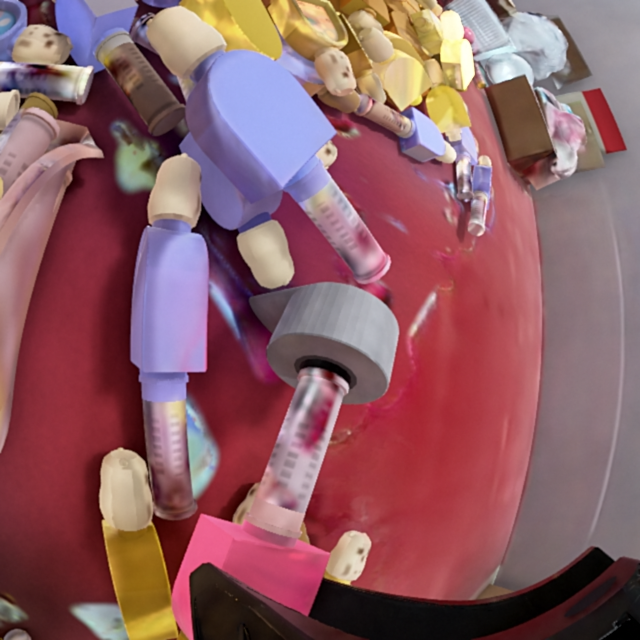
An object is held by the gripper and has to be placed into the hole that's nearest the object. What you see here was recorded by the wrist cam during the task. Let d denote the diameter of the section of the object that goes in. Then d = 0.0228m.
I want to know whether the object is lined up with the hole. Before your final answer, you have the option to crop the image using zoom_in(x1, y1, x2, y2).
zoom_in(230, 310, 480, 560)
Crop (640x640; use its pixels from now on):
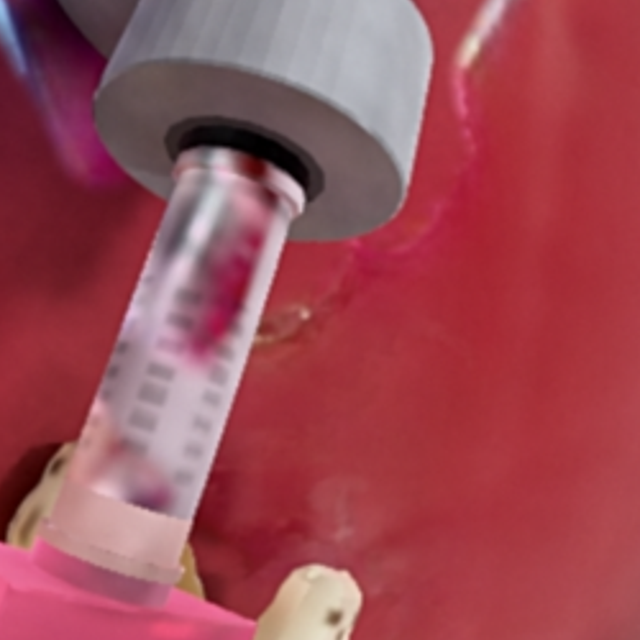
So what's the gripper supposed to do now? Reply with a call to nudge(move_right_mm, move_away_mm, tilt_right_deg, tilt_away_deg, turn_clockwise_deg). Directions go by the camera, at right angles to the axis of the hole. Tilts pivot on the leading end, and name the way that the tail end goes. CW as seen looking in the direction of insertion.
nudge(-0.3, -0.3, 0, -7, 0)
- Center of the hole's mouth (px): (243, 165)
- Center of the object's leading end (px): (241, 176)
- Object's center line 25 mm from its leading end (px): (195, 309)
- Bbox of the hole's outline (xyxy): [178, 124, 310, 200]
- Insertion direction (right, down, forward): [0.29, -0.74, 0.60]
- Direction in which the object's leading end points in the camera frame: [0.30, -0.81, 0.51]
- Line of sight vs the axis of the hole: 62°
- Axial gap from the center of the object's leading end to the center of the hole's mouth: 2.1 mm
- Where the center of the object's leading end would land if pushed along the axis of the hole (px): (244, 166)
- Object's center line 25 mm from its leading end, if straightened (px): (196, 305)
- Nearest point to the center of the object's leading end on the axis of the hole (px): (239, 175)
